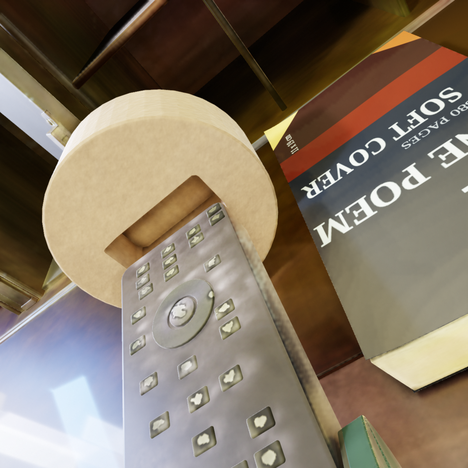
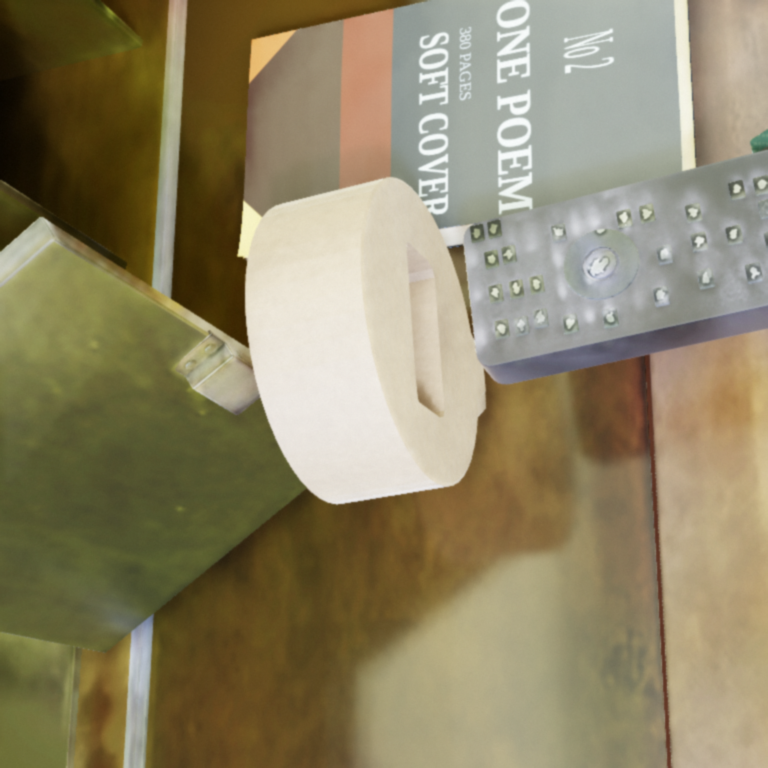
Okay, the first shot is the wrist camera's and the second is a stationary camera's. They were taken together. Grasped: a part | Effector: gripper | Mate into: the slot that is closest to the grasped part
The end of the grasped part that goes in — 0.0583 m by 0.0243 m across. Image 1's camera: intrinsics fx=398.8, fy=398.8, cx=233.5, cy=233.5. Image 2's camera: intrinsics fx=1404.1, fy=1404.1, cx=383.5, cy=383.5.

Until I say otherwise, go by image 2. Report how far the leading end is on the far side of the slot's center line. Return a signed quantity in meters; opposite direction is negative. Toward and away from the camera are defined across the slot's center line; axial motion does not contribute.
+0.0060
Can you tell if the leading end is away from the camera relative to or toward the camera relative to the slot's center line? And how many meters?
0.0060 m away
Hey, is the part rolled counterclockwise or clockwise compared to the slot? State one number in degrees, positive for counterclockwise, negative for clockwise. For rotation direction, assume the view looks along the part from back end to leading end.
-3
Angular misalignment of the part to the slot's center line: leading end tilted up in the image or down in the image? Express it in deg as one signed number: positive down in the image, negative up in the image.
+1
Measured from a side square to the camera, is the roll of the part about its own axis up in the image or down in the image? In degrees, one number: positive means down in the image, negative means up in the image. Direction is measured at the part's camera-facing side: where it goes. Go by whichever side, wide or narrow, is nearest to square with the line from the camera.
-26
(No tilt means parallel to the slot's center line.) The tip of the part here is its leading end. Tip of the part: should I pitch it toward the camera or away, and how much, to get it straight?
Away, 3°
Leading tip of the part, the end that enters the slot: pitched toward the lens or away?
Toward the lens
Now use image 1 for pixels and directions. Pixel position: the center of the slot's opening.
(166, 230)
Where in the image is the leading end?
(184, 249)
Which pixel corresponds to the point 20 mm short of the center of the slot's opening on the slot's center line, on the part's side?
(168, 253)
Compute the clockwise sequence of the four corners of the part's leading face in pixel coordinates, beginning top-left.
(123, 269), (216, 199), (243, 230), (155, 294)
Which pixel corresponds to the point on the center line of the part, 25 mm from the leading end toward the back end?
(192, 284)
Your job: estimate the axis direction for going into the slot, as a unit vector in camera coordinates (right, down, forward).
[-0.18, -0.55, 0.82]
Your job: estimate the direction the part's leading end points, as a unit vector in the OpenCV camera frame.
[-0.23, -0.55, 0.80]
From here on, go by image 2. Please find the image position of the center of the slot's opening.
(425, 331)
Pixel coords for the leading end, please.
(477, 307)
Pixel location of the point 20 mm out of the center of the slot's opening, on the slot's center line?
(476, 320)
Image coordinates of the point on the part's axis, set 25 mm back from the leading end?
(543, 292)
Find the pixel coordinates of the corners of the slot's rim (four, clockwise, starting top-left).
(406, 239), (433, 267), (445, 421), (417, 400)
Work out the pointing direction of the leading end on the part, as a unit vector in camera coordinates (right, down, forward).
[-0.93, 0.21, 0.30]
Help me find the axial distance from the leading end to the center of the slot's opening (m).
0.0195
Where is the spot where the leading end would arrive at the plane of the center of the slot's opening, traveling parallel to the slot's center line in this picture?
(428, 318)
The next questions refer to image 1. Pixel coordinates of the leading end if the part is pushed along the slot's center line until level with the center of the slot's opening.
(181, 227)
